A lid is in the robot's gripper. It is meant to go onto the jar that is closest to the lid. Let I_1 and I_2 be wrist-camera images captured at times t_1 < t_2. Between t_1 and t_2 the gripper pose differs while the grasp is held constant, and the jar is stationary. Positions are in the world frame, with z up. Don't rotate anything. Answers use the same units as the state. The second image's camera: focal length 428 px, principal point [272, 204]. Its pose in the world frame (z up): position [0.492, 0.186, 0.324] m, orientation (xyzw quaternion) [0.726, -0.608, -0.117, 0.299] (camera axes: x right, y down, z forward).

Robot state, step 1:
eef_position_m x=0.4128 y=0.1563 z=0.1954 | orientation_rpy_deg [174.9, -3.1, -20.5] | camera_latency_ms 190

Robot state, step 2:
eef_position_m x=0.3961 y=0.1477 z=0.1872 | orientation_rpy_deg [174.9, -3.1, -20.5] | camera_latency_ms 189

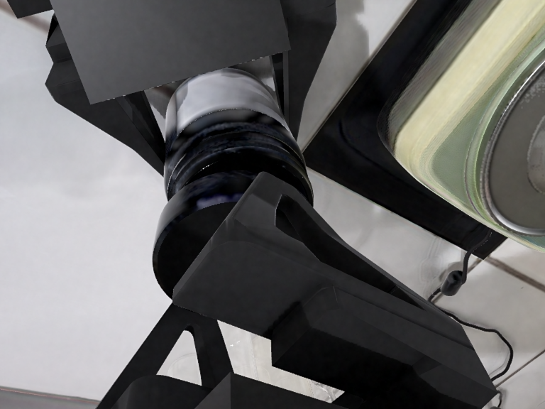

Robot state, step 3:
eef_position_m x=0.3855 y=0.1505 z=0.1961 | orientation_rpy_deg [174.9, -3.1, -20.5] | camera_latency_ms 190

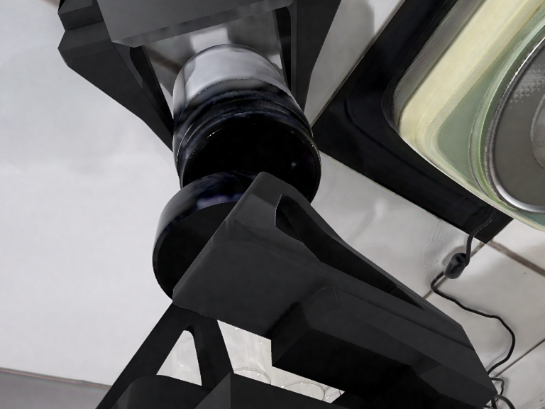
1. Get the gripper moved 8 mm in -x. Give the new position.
x=0.3775 y=0.1505 z=0.1961

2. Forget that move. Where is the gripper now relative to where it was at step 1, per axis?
x=-0.0273 y=-0.0058 z=0.0007
